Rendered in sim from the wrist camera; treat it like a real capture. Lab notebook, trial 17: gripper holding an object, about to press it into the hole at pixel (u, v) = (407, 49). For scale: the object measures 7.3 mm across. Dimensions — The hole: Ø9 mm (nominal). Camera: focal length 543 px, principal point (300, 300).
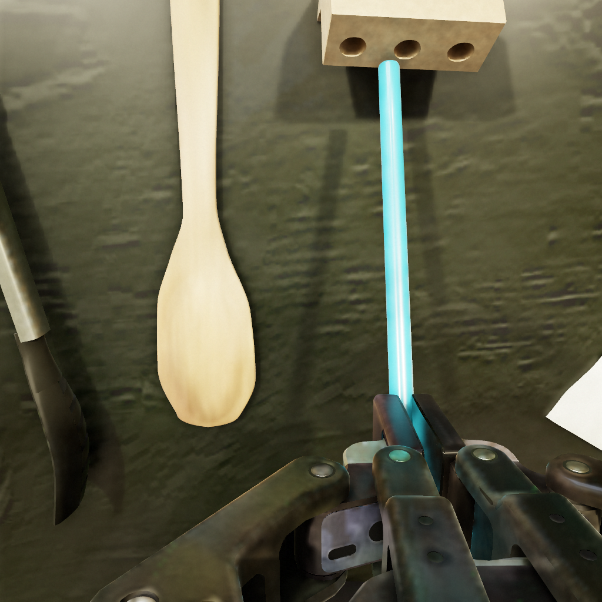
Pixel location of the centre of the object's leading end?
(388, 64)

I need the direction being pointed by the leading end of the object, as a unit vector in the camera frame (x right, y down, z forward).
[-0.01, -0.98, 0.18]

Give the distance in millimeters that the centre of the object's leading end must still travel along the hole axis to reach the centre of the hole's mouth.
2.2 mm

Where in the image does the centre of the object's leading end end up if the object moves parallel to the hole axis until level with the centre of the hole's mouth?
(388, 59)

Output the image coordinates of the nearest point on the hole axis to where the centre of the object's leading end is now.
(407, 55)

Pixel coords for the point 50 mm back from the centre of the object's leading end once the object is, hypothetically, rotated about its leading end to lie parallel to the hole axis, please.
(398, 196)

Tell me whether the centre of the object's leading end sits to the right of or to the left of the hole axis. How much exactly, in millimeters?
Left, 6.5 mm

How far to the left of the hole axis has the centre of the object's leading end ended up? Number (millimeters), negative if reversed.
6.5

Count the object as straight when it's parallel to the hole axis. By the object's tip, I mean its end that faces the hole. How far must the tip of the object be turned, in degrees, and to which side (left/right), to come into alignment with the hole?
2 degrees, left

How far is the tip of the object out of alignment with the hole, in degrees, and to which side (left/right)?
2 degrees, right

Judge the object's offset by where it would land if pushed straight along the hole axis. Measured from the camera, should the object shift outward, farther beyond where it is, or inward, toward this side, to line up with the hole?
Inward

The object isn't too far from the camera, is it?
Yes, it is.

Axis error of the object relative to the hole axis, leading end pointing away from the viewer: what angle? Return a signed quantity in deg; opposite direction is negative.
-6

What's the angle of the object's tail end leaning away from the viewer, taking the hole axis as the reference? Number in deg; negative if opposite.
6
